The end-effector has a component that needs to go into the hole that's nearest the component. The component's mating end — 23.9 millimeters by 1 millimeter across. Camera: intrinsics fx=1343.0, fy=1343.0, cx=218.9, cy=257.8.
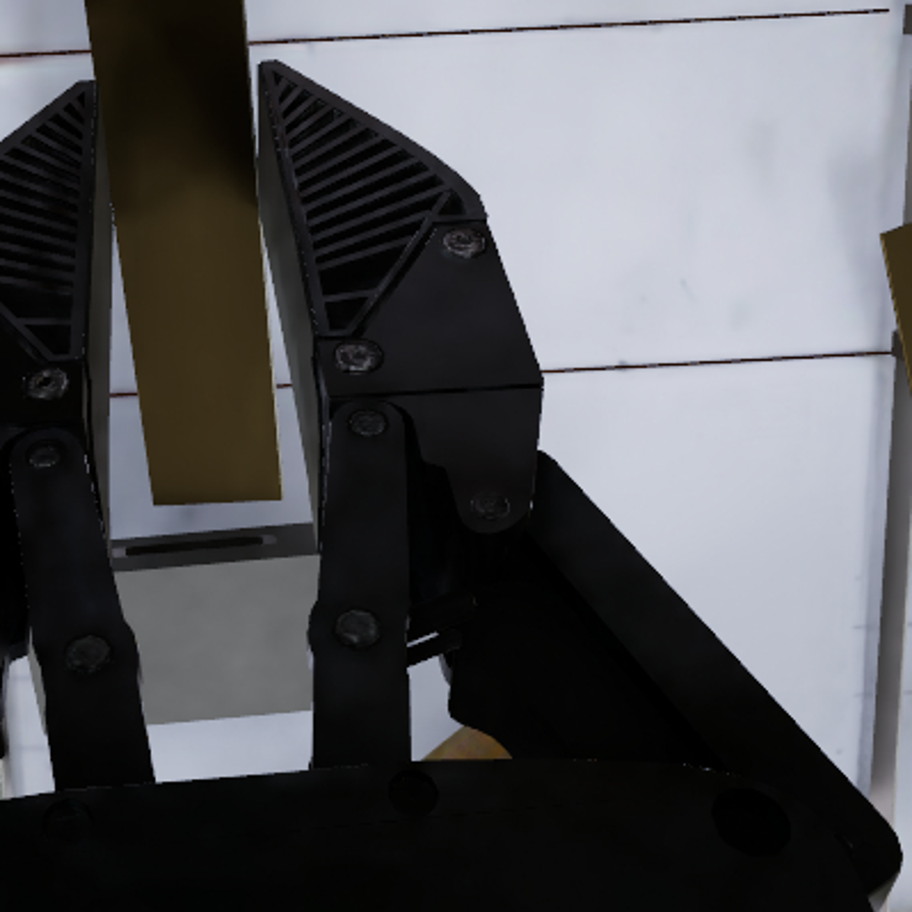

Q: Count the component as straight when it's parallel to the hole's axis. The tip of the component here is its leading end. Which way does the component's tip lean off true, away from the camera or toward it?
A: Toward
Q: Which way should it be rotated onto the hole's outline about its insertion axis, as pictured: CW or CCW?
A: CCW
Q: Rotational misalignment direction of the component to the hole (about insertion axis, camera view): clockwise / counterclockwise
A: clockwise
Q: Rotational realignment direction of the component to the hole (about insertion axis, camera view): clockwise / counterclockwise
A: counterclockwise
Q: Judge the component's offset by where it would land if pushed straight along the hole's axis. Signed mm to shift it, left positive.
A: 5.0 mm
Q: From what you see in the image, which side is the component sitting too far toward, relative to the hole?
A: The right
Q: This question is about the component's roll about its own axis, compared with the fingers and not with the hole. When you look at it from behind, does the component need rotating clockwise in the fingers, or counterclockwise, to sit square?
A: counterclockwise
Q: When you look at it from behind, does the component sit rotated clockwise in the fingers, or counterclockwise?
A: clockwise
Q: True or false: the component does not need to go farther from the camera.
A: True
